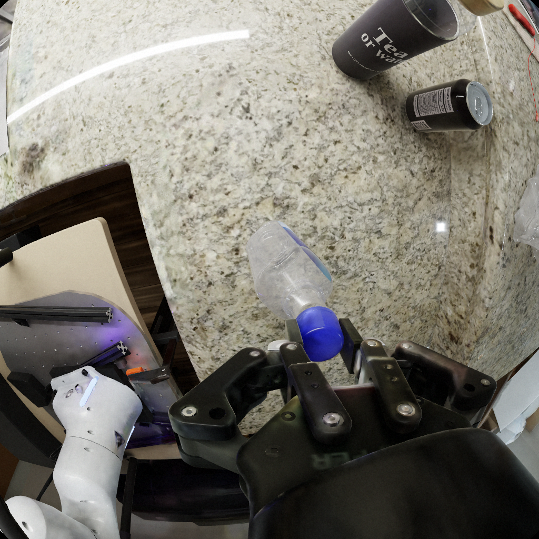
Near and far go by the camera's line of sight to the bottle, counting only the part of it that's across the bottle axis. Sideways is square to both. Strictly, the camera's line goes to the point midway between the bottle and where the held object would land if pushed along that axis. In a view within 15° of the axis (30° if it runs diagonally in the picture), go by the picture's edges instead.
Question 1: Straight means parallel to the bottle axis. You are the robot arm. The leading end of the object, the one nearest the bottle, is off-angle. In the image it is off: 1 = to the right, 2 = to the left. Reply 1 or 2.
1

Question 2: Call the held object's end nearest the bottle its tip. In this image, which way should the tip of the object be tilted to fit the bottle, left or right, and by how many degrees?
Left, 9 degrees

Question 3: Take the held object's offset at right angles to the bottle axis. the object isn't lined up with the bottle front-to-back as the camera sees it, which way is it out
back, away from the camera
